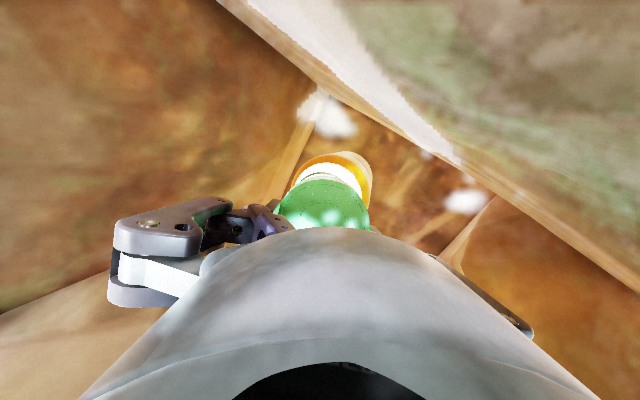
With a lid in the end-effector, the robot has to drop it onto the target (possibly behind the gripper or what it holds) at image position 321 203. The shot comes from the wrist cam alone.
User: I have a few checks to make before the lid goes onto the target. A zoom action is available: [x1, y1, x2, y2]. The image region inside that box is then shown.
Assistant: [280, 120, 440, 280]
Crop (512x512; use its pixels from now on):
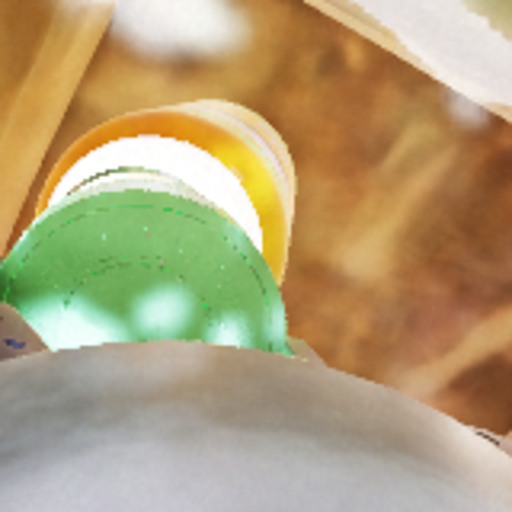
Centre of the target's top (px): (133, 267)
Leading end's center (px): (135, 314)
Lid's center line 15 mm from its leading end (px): (135, 335)
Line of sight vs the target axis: 19 deg
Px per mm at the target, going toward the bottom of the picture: 3.2
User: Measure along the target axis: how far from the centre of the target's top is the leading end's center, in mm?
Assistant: Hard to tell at this size: about 14 to 37 mm. A closer look would help.
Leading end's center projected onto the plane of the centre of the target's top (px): (161, 282)
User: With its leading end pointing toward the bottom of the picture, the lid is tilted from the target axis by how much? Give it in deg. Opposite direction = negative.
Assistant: -1
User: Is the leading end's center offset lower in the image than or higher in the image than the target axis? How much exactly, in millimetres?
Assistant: Lower, 4 mm
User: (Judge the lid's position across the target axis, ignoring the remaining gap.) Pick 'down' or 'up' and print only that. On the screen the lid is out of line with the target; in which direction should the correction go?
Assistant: up
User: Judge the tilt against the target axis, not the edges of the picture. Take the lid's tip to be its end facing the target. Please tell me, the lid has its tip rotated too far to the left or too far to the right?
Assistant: Too far to the left.
